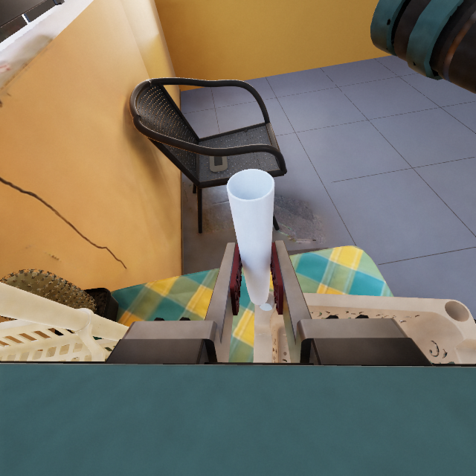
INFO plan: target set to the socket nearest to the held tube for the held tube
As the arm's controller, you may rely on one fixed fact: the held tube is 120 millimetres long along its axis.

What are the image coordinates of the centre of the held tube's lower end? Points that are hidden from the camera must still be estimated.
(258, 296)
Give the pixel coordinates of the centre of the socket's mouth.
(266, 301)
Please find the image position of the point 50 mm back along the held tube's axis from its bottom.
(256, 269)
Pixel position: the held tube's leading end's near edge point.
(258, 305)
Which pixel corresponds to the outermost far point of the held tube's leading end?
(259, 287)
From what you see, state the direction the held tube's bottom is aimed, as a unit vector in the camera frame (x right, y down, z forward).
[0.11, 0.57, 0.81]
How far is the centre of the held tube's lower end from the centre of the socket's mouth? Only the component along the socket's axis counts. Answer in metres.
Unclear at this size: probably 0.003 to 0.024 m. A closer look would settle it.
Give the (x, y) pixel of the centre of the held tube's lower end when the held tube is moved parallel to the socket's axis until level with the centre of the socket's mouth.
(258, 301)
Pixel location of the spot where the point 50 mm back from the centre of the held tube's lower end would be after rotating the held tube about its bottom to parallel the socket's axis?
(258, 272)
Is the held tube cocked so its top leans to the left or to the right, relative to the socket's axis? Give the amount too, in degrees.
Left, 1 deg
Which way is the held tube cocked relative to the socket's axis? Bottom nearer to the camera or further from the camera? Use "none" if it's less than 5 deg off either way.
none
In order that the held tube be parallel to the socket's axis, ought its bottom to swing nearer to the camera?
No
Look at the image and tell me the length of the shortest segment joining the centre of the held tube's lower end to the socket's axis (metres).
0.007 m
